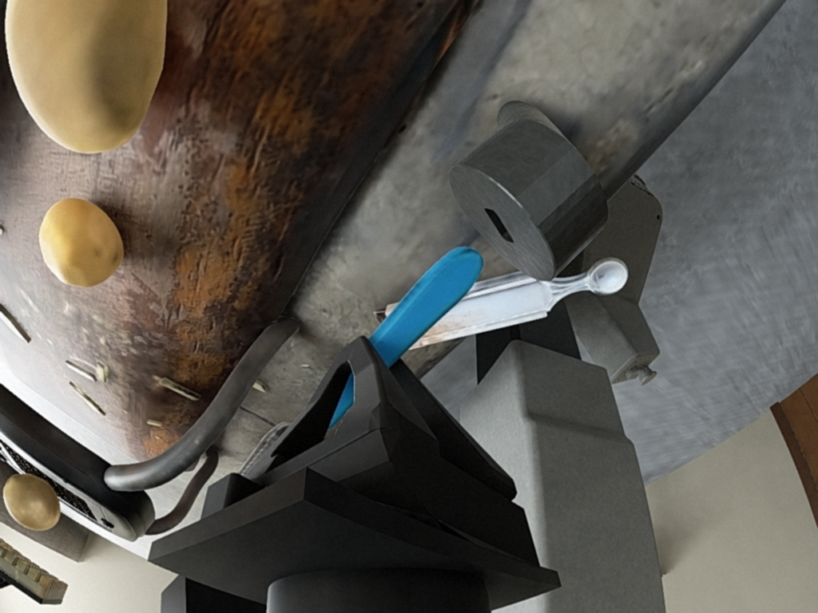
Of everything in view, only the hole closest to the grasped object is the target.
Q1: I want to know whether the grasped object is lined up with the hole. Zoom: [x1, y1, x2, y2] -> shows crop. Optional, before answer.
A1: [330, 140, 580, 390]
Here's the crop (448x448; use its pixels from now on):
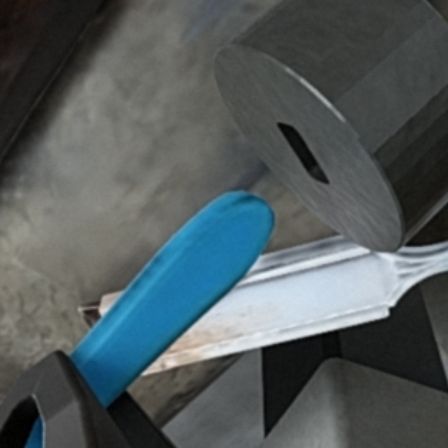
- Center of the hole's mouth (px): [303, 153]
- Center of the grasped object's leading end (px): [262, 200]
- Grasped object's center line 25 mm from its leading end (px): [189, 277]
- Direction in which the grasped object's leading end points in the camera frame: [0.69, -0.73, 0.02]
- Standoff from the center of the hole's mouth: 0.015 m
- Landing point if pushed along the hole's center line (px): [307, 160]
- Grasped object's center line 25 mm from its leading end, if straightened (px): [183, 270]
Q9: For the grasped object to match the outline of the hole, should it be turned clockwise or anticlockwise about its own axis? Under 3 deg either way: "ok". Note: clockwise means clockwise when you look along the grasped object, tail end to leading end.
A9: ok
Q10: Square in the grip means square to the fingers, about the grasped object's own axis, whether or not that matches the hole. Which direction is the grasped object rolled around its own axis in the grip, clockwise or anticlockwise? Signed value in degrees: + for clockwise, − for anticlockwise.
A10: -2
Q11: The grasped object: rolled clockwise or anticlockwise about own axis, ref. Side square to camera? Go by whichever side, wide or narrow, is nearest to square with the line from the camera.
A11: Clockwise
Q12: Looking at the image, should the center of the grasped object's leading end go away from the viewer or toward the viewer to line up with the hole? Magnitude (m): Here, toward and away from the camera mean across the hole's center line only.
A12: 0.001 m toward
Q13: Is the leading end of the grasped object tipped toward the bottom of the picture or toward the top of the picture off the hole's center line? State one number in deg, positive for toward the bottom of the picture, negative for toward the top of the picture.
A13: -5
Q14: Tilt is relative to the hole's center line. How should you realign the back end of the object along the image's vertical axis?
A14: Tilt it up
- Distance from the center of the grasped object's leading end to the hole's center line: 0.002 m
